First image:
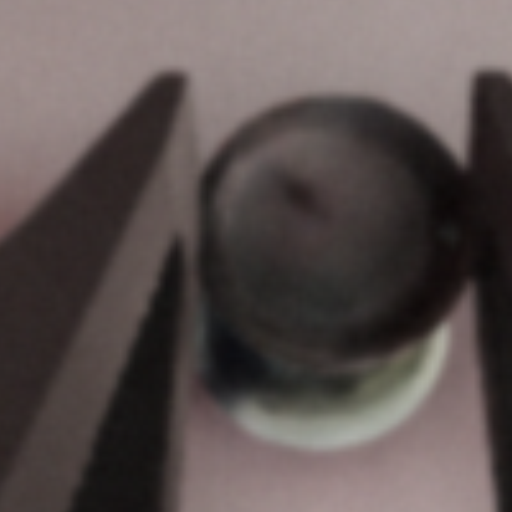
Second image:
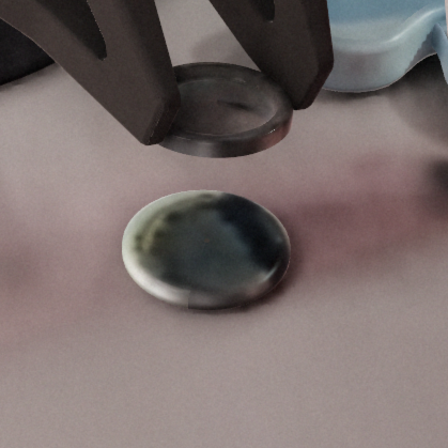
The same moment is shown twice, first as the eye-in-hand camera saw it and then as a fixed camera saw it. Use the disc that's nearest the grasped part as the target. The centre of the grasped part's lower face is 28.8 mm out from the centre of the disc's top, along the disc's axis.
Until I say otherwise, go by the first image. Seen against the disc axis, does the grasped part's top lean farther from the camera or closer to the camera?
Closer

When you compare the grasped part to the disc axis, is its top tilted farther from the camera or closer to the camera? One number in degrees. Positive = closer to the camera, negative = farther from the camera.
8

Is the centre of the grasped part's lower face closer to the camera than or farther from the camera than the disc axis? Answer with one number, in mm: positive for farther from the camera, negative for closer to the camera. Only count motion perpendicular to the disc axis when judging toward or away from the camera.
0.4

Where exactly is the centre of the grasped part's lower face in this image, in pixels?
[334, 233]

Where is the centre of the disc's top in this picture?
[318, 320]

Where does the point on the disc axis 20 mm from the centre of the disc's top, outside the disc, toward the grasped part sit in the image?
[328, 266]

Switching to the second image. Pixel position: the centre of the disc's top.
[206, 240]

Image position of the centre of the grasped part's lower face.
[213, 115]

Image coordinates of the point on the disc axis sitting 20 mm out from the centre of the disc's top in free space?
[210, 154]

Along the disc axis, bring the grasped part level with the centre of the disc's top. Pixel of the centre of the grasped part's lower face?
[207, 242]

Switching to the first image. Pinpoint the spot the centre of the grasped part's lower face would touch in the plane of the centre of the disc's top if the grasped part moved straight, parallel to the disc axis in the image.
[318, 316]

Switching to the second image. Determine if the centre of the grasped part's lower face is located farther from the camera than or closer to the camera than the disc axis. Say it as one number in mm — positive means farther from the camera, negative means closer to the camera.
-0.4
